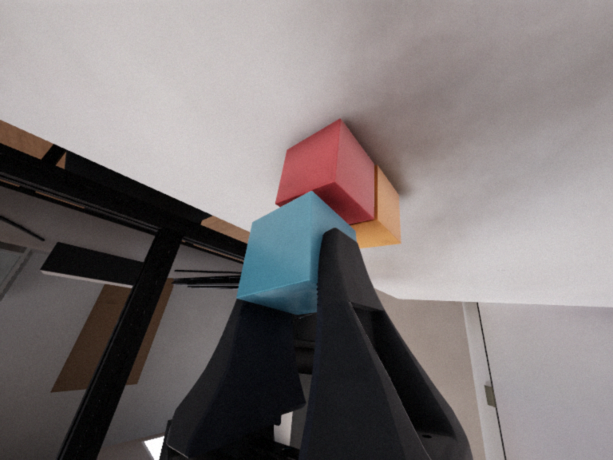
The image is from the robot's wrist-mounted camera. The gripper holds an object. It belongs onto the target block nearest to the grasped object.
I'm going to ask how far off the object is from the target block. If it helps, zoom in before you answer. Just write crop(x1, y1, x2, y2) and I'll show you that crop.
crop(210, 110, 430, 330)
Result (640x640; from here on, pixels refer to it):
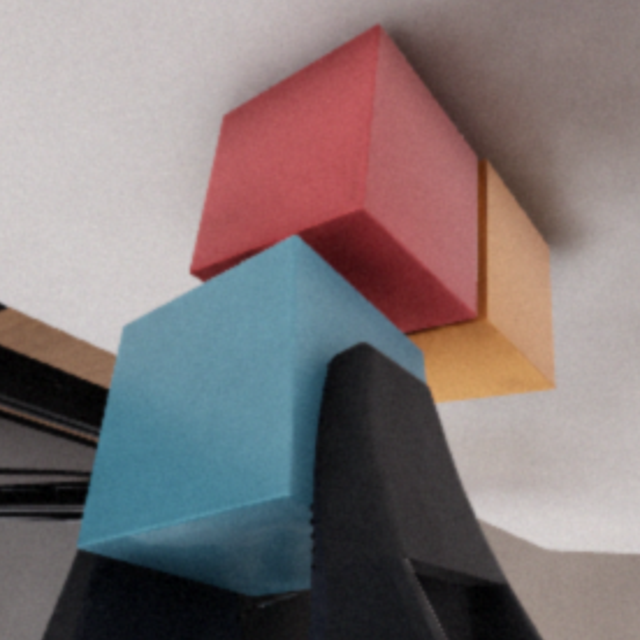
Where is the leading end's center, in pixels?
[276, 337]
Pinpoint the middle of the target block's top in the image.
[332, 296]
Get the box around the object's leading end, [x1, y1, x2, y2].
[121, 231, 426, 406]
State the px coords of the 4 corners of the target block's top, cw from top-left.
[184, 273], [362, 206], [479, 319], [314, 353]
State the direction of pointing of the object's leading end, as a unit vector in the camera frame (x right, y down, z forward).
[0.04, -0.85, 0.53]
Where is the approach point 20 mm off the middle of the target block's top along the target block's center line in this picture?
[322, 395]
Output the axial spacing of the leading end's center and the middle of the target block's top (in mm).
10.1 mm
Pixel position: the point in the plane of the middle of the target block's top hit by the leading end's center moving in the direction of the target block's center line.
[283, 290]
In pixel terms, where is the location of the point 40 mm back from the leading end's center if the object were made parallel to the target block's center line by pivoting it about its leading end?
[243, 565]
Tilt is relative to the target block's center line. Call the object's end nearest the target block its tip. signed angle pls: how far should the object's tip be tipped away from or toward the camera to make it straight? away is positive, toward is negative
-9°
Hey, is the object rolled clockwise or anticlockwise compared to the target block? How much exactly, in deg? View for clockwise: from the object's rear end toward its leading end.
Clockwise, 1°
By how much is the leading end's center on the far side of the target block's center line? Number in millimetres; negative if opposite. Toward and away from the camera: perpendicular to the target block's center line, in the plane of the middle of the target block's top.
-0.1
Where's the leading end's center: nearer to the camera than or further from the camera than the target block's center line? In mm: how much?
Nearer, 0.1 mm
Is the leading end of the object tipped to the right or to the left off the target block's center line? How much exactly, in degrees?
Left, 5°
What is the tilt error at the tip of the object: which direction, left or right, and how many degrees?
Left, 5°
